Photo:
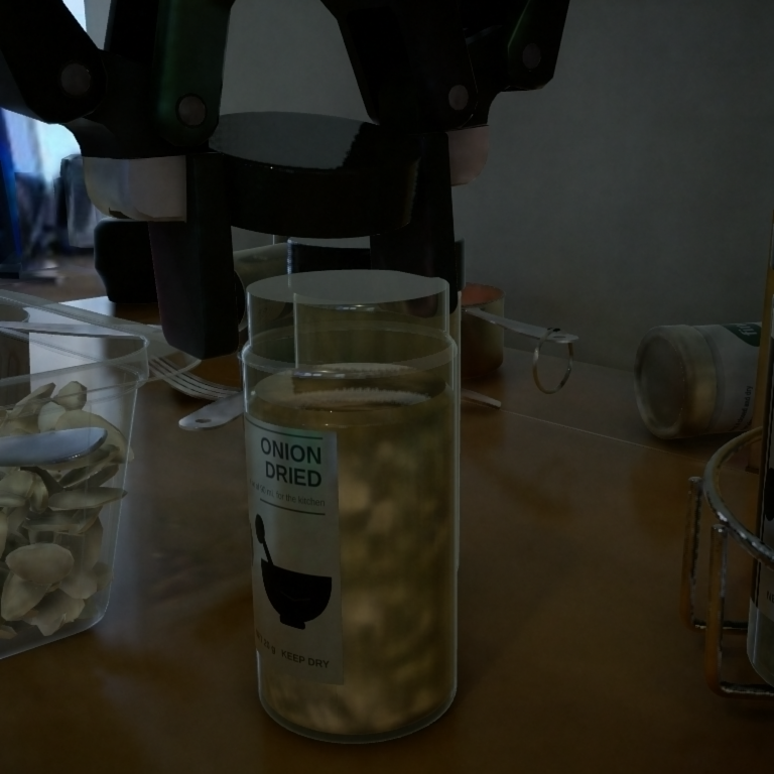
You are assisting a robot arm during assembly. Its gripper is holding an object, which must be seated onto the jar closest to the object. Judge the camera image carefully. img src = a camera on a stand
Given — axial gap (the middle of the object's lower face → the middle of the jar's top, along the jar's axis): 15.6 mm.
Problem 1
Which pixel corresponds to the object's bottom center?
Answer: (301, 201)
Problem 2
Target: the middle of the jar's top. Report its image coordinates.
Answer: (348, 284)
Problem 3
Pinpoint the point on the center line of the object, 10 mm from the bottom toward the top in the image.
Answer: (305, 150)
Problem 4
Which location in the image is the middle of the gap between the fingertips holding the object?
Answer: (311, 337)
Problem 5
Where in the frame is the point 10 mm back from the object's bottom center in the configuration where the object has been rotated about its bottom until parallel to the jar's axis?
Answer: (300, 149)
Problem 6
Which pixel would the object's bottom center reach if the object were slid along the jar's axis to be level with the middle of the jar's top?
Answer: (304, 281)
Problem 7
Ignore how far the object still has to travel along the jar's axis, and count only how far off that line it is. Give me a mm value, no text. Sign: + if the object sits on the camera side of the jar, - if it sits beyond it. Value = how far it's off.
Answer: -4.8
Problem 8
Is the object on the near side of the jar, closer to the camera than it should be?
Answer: No
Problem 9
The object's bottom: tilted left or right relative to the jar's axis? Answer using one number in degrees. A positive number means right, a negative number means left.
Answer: -5
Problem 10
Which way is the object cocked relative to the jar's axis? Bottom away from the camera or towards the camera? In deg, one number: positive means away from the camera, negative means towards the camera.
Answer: 12
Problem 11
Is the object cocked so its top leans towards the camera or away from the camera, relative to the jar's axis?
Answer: Towards
